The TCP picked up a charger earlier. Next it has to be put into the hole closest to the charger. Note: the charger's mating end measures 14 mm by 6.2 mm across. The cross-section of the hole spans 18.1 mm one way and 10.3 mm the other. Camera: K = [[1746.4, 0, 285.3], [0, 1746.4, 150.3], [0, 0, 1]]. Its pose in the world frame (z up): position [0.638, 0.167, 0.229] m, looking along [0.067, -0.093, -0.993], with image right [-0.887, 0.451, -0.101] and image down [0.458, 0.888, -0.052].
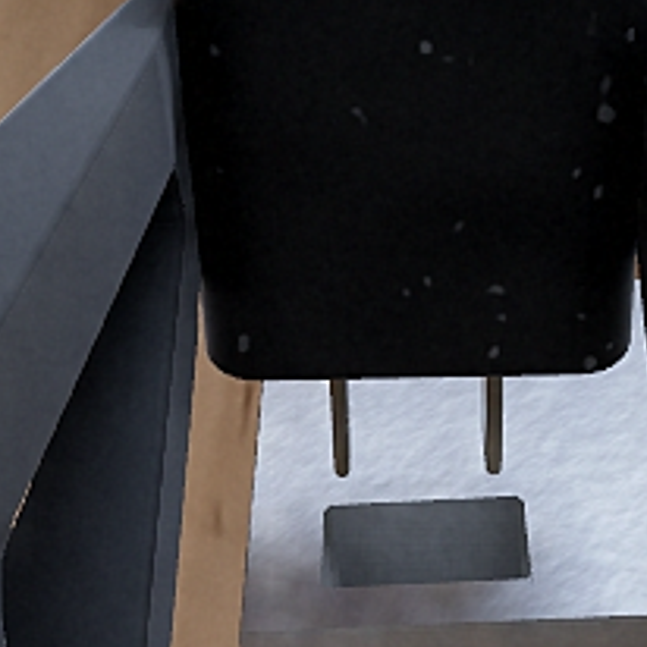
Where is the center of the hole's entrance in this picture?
[424, 540]
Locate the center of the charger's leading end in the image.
[416, 453]
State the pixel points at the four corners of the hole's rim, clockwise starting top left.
[323, 505], [523, 495], [531, 578], [320, 588]
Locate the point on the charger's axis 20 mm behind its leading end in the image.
[413, 261]
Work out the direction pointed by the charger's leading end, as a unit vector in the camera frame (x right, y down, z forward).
[0.05, 0.85, 0.53]
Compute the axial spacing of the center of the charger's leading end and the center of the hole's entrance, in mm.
10.7
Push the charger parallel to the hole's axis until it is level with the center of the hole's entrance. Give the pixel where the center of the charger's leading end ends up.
[425, 546]
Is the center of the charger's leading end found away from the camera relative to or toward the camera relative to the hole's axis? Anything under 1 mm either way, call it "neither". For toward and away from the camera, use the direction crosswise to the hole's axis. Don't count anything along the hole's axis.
neither
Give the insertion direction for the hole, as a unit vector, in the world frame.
[0.33, 0.76, -0.57]
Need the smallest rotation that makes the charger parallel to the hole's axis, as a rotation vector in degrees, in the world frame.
[1, 2, 3]
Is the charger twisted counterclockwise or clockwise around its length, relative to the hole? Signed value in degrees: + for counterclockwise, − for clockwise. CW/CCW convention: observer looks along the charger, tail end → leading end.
+1
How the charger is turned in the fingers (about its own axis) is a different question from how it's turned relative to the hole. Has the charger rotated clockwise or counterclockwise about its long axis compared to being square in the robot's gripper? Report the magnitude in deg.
1 degree counterclockwise
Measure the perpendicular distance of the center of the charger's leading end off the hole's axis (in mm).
0.7
